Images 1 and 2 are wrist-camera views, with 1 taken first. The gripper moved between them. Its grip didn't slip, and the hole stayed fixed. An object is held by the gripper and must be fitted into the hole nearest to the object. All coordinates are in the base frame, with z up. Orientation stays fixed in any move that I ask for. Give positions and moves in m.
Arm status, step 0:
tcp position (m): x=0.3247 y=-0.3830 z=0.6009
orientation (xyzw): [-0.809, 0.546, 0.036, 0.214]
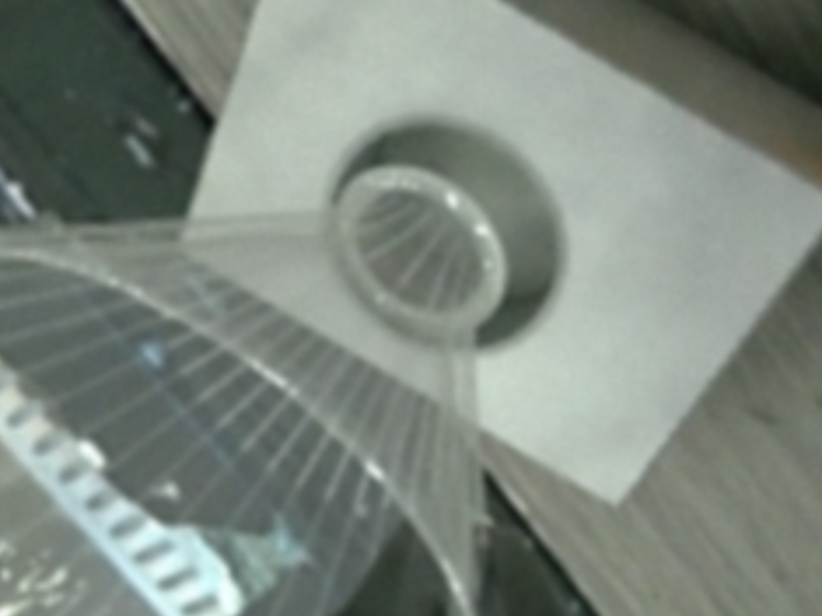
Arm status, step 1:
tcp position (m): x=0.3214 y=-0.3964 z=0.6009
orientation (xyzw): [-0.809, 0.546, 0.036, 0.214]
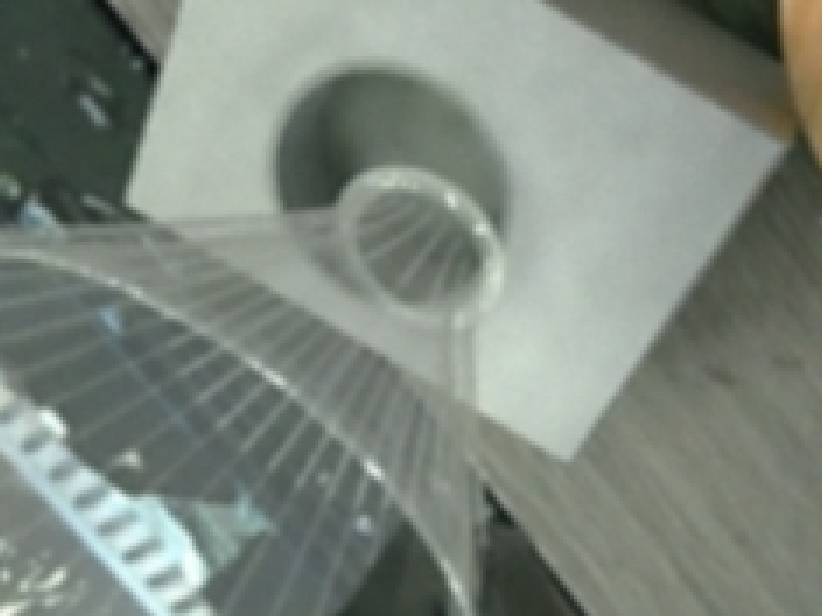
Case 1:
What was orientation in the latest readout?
[-0.809, 0.546, 0.036, 0.214]
